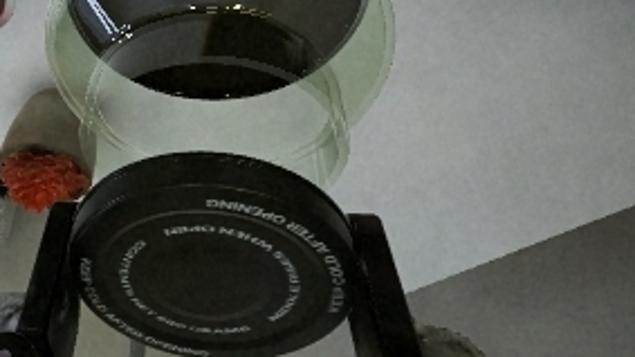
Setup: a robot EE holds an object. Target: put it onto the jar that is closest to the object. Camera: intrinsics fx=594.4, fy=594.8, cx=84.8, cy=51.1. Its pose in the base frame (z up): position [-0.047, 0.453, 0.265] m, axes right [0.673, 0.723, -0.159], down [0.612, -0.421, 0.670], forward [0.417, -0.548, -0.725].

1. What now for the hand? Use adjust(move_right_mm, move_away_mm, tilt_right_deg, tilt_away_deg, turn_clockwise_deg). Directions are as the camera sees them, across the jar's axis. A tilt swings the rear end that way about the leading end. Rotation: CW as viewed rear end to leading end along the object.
adjust(0.0, -25.3, -1, 7, 0)
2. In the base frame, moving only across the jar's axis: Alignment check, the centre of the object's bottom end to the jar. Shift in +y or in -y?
+y
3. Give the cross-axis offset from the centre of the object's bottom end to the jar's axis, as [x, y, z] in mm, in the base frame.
[-20.6, 14.7, 0.0]
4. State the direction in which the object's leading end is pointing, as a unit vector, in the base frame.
[0.10, -0.08, -0.99]
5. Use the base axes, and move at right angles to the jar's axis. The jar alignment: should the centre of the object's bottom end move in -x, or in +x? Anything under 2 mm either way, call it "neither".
-x
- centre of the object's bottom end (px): (206, 250)
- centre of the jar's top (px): (208, 151)
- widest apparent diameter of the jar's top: 272 px
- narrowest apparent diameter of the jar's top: 170 px
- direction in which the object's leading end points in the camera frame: [0.16, -0.57, 0.81]
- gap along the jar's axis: 10.3 mm
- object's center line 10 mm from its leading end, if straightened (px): (206, 289)
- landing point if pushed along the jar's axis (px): (207, 214)
